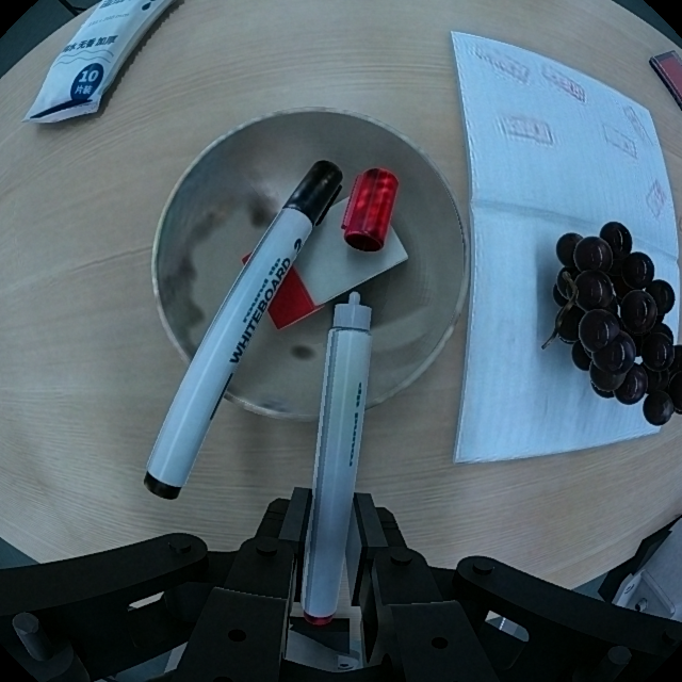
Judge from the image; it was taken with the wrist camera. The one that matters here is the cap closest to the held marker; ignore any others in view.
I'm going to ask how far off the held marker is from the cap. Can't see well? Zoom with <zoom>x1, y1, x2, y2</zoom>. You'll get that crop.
<zoom>220, 90, 530, 400</zoom>
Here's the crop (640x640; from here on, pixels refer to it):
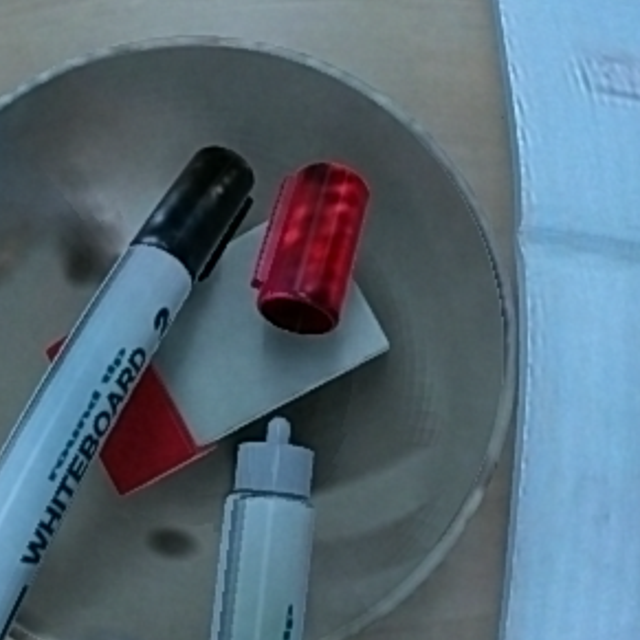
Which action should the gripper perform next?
Swing the held marker's rear end 9° to the left and 4° toward the viewer, pivoting on its leading end. Move the held marker 1.6 mm to the left and 7.1 mm away from the viewer. Then push it straight in.
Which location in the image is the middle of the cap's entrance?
(296, 317)
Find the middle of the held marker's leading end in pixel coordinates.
(279, 417)
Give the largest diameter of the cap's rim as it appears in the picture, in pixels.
73 px
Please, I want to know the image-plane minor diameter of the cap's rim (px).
31 px
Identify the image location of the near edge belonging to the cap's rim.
(300, 301)
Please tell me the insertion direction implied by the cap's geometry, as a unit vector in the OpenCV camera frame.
[0.26, -0.96, 0.13]
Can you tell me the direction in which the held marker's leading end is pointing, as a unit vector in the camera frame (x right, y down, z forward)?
[0.11, -0.99, 0.05]
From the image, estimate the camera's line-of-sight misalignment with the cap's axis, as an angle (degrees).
64°
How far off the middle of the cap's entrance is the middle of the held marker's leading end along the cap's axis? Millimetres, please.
20.5 mm
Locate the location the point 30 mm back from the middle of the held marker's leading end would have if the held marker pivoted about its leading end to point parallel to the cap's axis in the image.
(229, 608)
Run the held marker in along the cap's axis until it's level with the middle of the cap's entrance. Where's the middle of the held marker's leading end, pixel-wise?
(310, 302)
